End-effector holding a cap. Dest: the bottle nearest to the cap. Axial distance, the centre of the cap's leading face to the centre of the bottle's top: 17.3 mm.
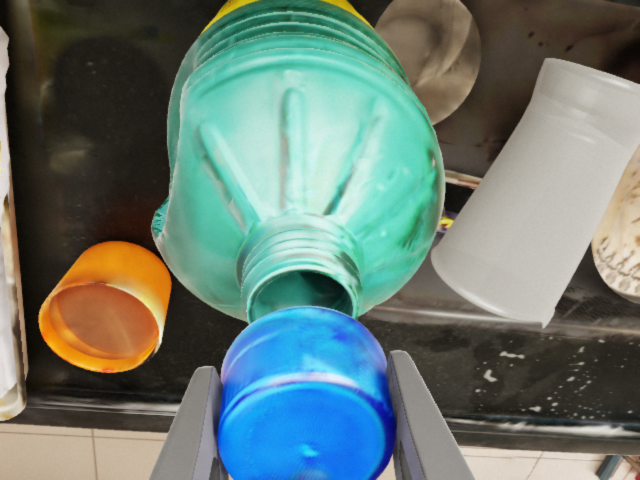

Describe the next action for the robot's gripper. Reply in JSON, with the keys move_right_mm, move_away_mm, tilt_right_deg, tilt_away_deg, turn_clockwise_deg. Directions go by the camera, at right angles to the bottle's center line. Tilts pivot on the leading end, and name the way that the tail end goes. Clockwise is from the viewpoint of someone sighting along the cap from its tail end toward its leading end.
{"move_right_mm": 0.4, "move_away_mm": -1.9, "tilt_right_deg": 0, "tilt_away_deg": 7, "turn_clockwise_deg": 0}
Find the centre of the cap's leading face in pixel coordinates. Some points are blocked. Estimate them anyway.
(304,373)
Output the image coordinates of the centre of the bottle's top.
(303,314)
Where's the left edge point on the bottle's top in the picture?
(246,317)
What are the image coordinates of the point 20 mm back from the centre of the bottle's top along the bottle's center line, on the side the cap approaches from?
(306,376)
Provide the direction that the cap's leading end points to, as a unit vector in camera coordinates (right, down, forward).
[-0.06, -0.42, 0.91]
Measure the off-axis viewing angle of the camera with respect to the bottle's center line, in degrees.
39.7
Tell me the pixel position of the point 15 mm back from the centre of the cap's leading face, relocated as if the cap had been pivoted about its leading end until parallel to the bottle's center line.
(308,432)
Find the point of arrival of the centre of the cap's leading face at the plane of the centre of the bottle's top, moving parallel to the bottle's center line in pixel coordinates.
(302,320)
